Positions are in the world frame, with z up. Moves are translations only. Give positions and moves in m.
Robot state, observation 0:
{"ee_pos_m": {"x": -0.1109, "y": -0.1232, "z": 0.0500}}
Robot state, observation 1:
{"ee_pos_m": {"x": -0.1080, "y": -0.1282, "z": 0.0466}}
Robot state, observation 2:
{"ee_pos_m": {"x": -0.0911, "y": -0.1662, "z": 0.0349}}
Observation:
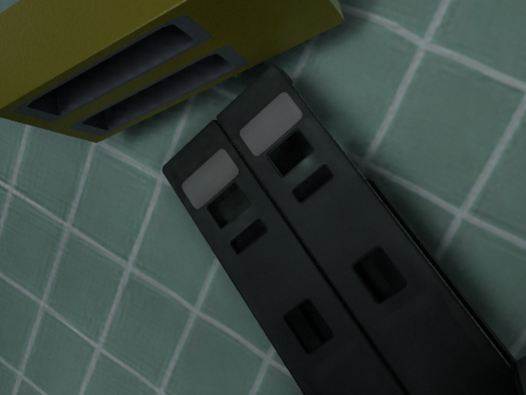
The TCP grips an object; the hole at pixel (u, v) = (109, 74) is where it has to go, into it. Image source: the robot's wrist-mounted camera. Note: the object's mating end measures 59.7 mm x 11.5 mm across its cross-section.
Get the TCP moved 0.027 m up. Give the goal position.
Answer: {"x": -0.0911, "y": -0.1662, "z": 0.0619}
